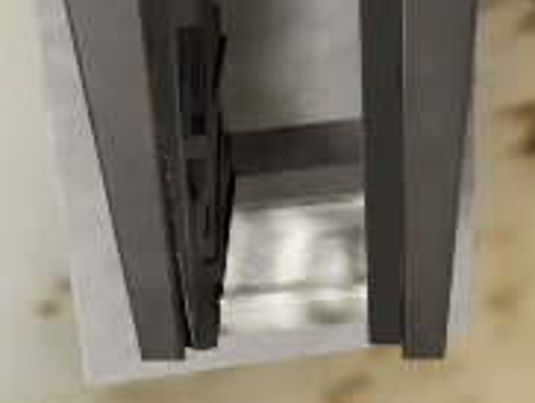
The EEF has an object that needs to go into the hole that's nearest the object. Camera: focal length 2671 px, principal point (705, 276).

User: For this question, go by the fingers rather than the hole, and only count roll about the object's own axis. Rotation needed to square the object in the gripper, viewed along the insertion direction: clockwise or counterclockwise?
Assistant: Clockwise
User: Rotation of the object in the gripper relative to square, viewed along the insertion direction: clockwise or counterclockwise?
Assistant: Counterclockwise
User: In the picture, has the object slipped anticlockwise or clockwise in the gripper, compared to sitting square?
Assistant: anticlockwise
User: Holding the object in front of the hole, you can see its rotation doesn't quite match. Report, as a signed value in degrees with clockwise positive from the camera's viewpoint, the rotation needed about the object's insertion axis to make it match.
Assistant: +9 degrees
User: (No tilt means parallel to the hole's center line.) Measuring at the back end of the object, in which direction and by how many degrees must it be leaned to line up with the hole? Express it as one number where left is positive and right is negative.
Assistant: -10°
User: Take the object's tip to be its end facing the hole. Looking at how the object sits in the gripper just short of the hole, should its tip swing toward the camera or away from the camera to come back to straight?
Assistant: Its tip should swing 2° toward the camera.
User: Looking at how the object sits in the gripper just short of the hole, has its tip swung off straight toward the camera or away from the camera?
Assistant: Its tip has swung 2° away from the camera.
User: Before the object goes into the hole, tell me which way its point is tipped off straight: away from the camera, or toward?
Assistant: Away
